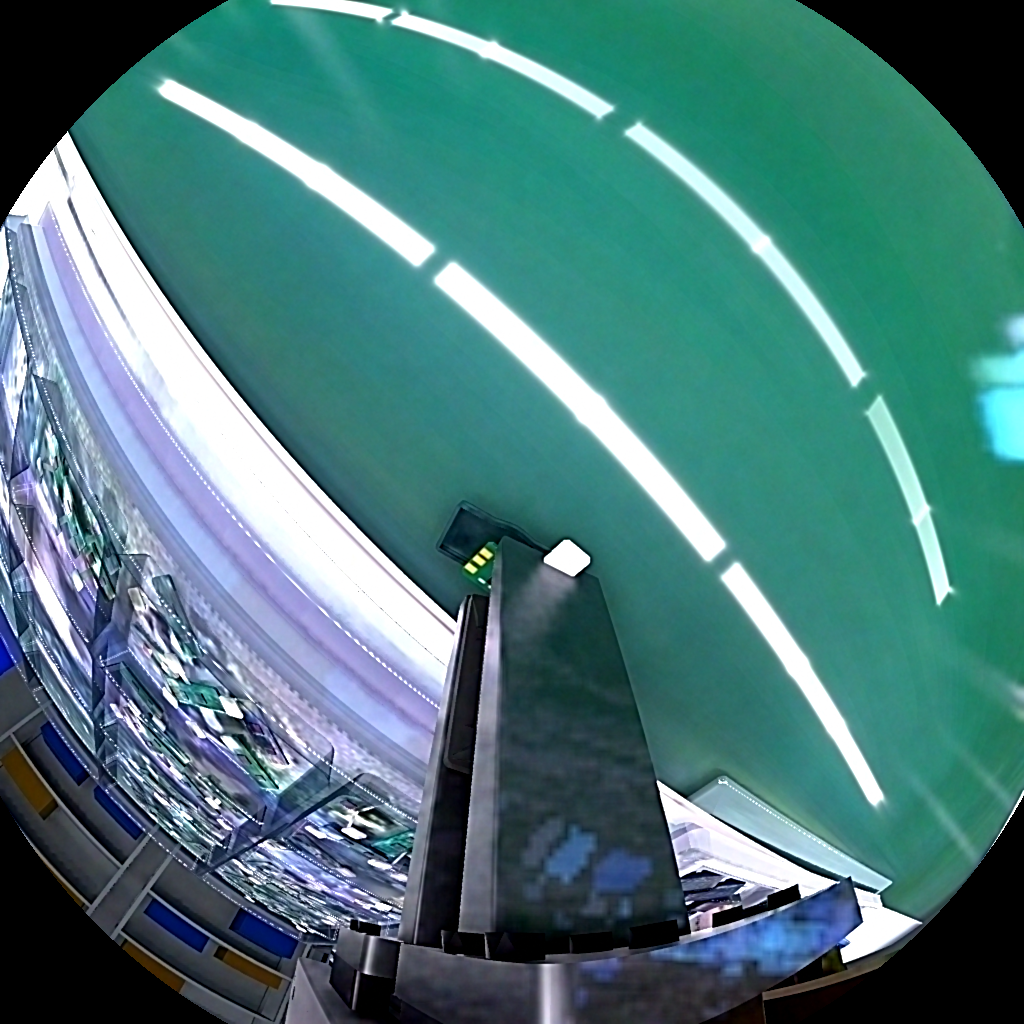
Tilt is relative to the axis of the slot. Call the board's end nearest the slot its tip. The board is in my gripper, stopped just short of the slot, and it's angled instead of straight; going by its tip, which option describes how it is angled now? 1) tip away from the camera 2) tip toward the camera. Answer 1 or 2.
2
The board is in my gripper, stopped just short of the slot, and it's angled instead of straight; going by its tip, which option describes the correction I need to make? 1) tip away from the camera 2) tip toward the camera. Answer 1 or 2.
1
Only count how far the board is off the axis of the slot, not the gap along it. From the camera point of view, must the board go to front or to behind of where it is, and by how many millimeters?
To front, 2 mm
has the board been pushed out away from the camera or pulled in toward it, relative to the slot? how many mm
pushed out away from the camera, 2 mm
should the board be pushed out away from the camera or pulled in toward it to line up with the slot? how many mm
pulled in toward the camera, 2 mm
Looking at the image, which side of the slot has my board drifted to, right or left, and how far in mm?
Right, 7 mm
